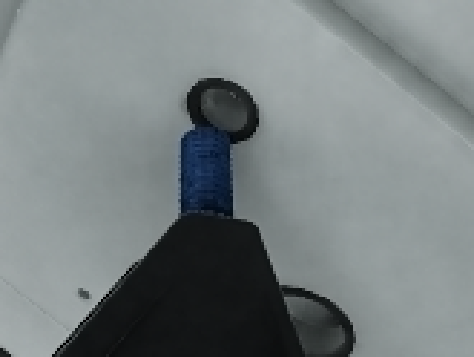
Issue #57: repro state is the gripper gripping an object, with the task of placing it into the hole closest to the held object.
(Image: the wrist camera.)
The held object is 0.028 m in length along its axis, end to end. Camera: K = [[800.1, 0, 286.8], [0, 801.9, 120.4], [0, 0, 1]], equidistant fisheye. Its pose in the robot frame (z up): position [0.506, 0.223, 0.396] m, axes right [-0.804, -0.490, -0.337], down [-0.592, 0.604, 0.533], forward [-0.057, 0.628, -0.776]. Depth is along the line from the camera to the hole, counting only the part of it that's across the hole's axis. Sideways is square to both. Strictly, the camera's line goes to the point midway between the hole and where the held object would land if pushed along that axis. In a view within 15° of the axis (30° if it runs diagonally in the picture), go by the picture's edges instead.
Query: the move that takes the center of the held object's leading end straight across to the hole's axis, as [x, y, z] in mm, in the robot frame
[0.6, -4.4, 0.0]
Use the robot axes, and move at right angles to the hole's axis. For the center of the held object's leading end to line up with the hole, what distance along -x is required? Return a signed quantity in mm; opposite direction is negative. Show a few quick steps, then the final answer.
Move right ≈ -0.7 mm, along [-1.00, 0.02, 0.00]
Move to the far side ≈ -4.4 mm, along [0.02, 1.00, 0.00]
x: -0.7 × -1.0 + -4.4 × 0.02 = 0.6 mm
=> -0.6
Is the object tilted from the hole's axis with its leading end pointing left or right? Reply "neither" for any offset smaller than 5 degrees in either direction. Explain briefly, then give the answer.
Leading end at [205, 141]
10 mm back along its center line: [203, 190]
If it were straight, that would be at [178, 177]
The difference has a component of 28.3 px right
At about 6.47 px/mm, that's 28.3 / 6.47 = 4.4 mm
Its tail end leans asin(4.4 / 10) = 26° that way, so its leading end points left
=> Left
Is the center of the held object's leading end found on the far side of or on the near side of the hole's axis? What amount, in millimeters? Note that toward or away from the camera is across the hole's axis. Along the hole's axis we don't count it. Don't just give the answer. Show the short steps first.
Leading end at [205, 141], hole at [222, 111]
Gap along the axis ≈ 3.3 mm
Pushed straight in, it lands at [213, 130]
Its miss has a component of 19.9 px to the far side
Scale that way ≈ 4.52 px/mm
Offset = 19.9 / 4.52 = 4.4 mm
=> 4.4 mm to the far side
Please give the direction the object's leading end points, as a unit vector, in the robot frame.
[0.44, -0.02, -0.90]
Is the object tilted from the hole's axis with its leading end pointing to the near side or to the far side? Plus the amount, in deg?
0 degrees
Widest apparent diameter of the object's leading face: 50 px
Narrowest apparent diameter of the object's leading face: 32 px
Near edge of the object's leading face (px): [216, 126]
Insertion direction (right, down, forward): [0.34, -0.53, 0.78]
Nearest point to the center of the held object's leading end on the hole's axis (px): [213, 122]
